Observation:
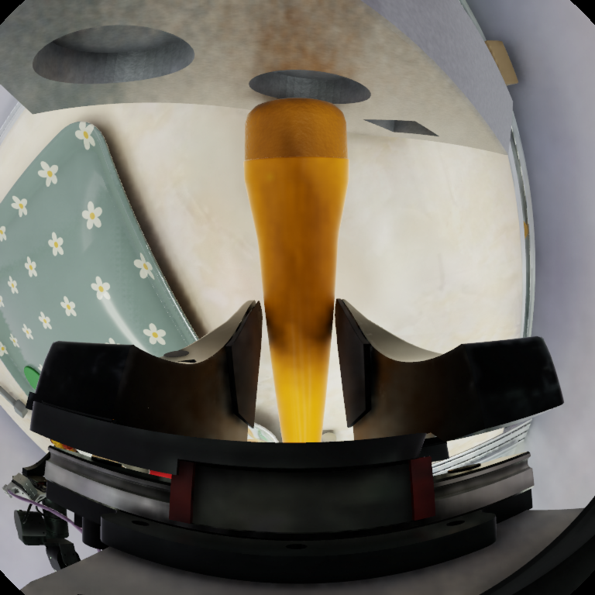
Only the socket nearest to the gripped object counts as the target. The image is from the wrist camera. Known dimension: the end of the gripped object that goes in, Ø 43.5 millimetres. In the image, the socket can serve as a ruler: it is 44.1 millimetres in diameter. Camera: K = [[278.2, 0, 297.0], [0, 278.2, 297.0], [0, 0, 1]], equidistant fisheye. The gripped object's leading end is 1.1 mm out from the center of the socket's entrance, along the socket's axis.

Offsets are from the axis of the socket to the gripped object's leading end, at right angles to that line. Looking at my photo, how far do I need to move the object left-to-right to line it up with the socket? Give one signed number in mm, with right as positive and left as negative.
+5 mm
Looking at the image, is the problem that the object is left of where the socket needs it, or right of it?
It's left of it.
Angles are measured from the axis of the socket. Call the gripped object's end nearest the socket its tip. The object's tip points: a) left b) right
a
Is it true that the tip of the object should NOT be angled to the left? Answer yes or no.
yes
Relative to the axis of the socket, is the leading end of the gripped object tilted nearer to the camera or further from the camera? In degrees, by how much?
0 deg
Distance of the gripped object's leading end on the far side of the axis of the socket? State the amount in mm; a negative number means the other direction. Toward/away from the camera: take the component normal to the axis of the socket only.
20
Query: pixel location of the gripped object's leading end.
(294, 102)
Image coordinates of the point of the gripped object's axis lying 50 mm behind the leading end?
(297, 210)
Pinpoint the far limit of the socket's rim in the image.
(307, 102)
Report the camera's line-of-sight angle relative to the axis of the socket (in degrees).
74 deg
